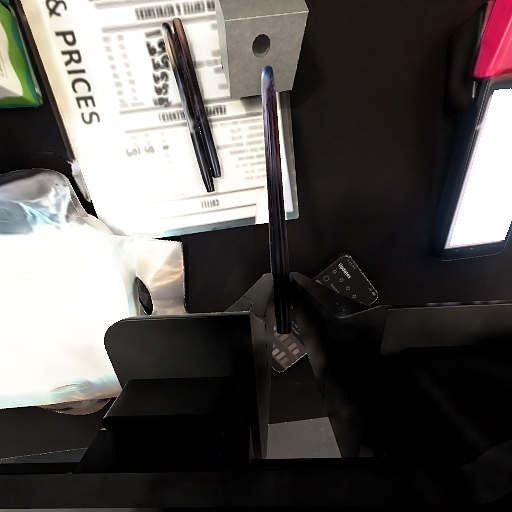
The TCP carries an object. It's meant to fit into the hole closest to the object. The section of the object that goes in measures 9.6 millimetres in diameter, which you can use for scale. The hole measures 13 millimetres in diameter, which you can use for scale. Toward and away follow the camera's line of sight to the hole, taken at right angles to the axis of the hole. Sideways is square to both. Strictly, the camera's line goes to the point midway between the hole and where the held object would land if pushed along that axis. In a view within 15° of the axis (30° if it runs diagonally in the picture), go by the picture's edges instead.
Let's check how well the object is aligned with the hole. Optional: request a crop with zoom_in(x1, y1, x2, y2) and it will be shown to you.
zoom_in(210, 20, 330, 140)
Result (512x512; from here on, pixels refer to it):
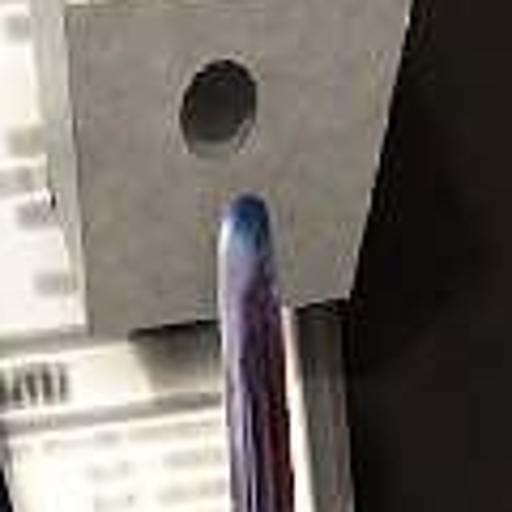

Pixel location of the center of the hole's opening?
(219, 113)

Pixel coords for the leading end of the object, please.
(245, 219)

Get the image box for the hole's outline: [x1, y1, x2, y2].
[179, 60, 258, 161]

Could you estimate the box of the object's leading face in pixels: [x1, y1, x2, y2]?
[219, 191, 271, 245]

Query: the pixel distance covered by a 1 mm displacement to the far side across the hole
7.2

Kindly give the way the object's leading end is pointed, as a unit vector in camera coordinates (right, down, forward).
[-0.04, -0.99, 0.17]

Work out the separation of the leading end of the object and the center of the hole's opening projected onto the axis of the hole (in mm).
18.7

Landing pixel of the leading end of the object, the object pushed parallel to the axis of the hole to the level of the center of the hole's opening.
(217, 130)

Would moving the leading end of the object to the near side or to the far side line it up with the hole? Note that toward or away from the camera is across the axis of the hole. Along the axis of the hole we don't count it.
Near side

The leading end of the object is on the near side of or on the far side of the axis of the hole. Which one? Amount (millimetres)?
2.0 mm to the far side

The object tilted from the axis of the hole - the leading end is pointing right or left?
Right

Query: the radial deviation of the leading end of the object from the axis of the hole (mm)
2.2
